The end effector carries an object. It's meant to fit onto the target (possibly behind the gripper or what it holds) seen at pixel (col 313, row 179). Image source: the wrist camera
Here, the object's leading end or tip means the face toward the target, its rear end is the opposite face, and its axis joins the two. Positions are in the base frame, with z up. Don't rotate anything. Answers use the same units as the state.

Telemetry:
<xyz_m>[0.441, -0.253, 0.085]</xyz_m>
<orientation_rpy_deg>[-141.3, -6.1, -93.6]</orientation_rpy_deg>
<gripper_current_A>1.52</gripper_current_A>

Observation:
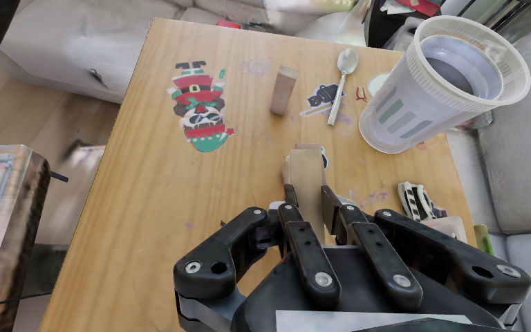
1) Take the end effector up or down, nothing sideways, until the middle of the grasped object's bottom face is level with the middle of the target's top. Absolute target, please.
[0.441, -0.253, 0.077]
